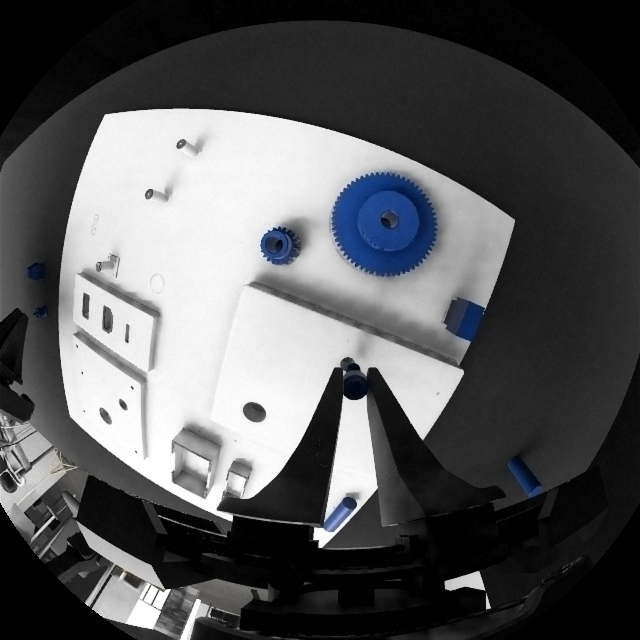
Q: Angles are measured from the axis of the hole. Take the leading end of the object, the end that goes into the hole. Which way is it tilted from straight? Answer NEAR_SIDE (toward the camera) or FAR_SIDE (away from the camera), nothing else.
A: FAR_SIDE
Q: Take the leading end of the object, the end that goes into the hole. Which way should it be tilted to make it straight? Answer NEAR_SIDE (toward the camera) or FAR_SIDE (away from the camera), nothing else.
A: NEAR_SIDE
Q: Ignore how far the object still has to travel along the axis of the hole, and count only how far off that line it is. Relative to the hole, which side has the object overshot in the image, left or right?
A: Right
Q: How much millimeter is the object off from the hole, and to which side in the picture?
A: 3 mm to the right
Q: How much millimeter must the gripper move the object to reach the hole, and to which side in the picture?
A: 3 mm to the left
